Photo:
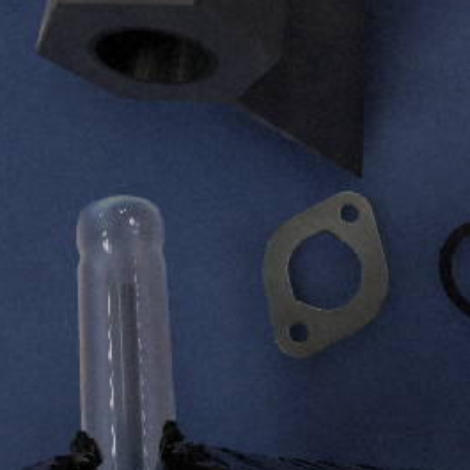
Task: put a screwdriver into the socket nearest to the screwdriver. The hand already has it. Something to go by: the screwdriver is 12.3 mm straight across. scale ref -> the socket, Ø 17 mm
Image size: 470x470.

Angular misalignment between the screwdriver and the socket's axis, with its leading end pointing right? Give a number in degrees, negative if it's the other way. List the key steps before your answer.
Leading end at x=119, y=196
30 mm back along its center line: x=129, y=429
If it were straight, that would be at x=80, y=428
The difference has a component of 48.8 px right
At about 7.79 px/mm, that's 48.8 / 7.79 = 6.3 mm
Its rear end leans asin(6.3 / 30) = 12° that way, so its leading end points left
Final answer: -12
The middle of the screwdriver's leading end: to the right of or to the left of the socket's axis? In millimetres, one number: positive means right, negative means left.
-1.6
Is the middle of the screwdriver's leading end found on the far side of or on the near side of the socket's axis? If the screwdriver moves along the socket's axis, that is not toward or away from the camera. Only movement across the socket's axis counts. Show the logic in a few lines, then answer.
Leading end at x=119, y=196, socket at x=153, y=57
Gap along the axis ≈ 18.9 mm
Pushed straight in, it lands at x=138, y=76
Its miss has a component of 21.1 px to the far side
Scale that way ≈ 2.72 px/mm
Offset = 21.1 / 2.72 = 7.8 mm
Final answer: far side
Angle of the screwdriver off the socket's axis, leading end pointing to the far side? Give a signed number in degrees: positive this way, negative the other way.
-6
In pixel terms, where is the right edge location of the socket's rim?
x=210, y=67
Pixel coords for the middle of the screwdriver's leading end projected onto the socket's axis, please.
x=133, y=183
